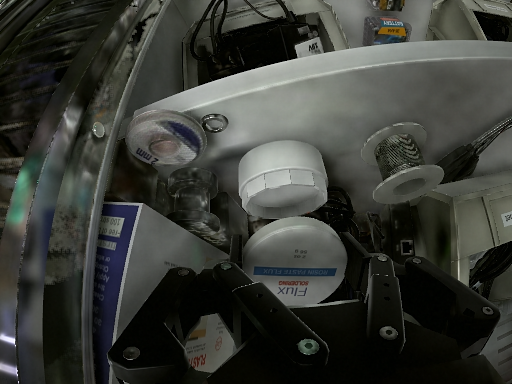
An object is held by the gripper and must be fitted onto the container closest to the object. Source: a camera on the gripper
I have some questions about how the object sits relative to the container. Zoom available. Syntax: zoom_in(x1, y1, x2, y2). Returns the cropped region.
zoom_in(200, 160, 370, 330)
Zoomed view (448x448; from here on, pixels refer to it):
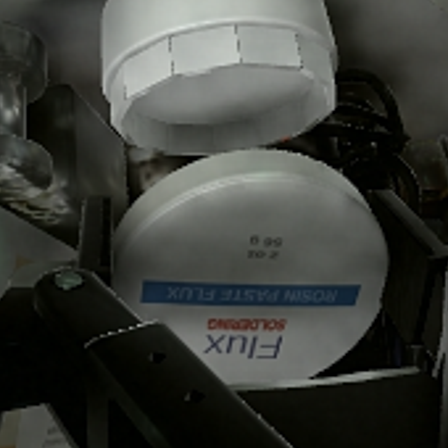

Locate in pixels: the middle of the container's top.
(226,116)

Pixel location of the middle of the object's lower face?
(243,267)

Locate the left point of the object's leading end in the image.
(108,289)

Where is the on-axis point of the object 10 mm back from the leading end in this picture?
(251,294)

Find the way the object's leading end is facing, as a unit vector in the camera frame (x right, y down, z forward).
[-0.04, -0.37, 0.93]

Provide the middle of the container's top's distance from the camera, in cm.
17.2 cm

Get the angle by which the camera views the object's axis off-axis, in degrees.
38 degrees

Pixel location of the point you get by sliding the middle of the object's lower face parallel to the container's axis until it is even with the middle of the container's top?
(225,116)

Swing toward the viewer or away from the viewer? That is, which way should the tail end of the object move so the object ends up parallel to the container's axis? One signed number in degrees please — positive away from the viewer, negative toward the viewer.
42

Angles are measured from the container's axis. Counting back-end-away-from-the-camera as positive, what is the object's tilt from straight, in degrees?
-42 degrees

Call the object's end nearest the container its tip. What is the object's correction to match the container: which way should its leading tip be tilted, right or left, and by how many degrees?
Right, 5 degrees

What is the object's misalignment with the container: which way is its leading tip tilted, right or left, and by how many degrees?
Left, 5 degrees

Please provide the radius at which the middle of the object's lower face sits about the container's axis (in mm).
0.5 mm
